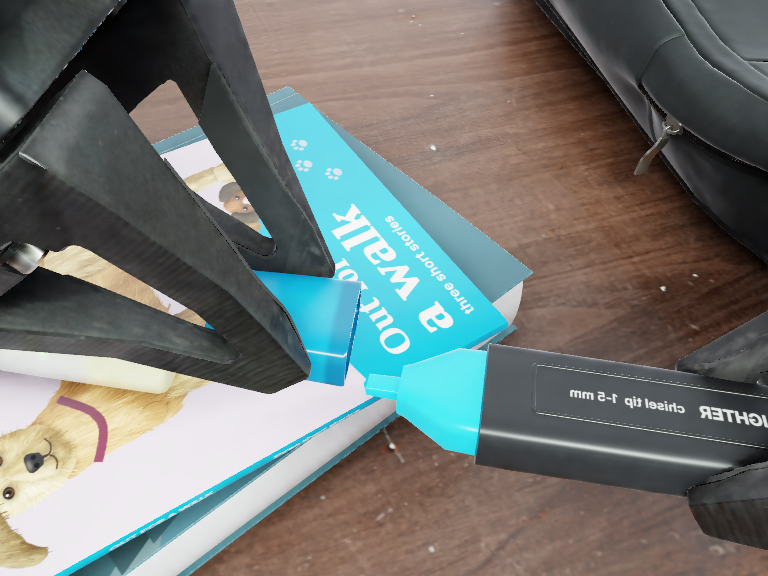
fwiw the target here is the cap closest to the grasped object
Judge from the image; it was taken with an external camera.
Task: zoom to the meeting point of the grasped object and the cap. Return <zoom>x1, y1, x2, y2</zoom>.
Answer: <zoom>230, 206, 600, 576</zoom>
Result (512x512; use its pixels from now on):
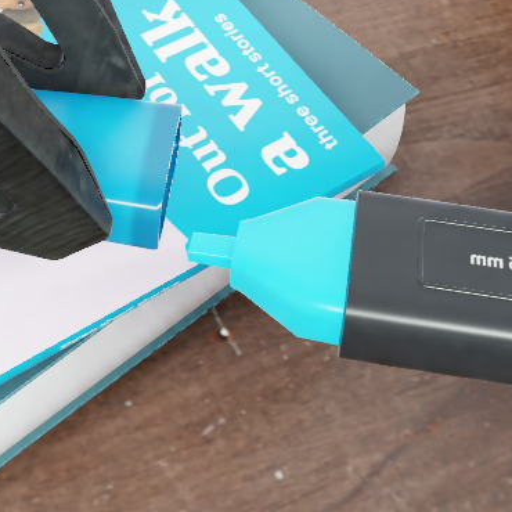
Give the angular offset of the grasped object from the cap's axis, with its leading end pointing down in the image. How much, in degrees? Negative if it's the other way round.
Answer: 0
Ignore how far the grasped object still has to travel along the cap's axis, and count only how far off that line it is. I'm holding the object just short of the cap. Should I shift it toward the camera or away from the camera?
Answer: I should shift it away from the camera.
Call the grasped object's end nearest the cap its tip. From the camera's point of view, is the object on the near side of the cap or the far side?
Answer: The near side.
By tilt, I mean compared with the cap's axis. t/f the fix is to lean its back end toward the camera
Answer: false
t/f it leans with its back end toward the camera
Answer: true
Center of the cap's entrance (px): (170, 175)
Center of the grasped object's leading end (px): (184, 245)
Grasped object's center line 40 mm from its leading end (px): (446, 285)
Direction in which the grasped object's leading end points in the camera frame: [-0.98, -0.13, 0.13]
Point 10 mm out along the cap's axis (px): (229, 183)
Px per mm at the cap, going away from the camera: 0.4
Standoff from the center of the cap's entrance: 4.5 mm
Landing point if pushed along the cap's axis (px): (155, 241)
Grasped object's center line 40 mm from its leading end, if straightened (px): (441, 283)
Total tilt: 6°
